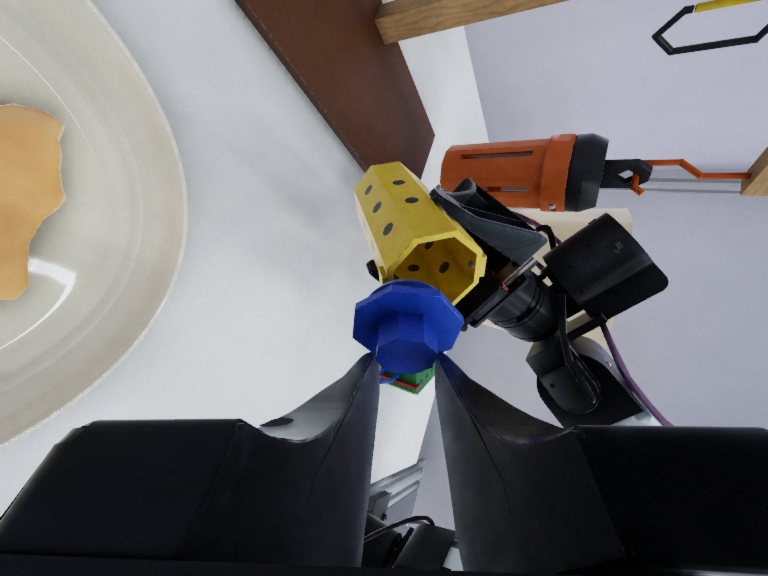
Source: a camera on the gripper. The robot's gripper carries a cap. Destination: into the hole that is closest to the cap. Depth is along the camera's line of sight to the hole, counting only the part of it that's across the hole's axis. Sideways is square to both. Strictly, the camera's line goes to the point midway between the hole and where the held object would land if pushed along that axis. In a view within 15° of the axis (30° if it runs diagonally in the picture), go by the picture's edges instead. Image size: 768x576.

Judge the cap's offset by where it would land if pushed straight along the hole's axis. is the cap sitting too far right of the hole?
no
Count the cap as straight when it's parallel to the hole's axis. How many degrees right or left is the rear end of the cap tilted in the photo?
16.4° left.
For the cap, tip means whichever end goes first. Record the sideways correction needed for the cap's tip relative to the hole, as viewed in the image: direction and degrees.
Left, 16.4°
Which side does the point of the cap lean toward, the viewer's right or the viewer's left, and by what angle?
The viewer's right, 16.4°
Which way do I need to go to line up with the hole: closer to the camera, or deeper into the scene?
Closer to the camera.
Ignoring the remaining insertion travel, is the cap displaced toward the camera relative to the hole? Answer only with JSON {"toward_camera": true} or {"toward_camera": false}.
{"toward_camera": false}
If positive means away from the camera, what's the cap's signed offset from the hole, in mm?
+2.3 mm
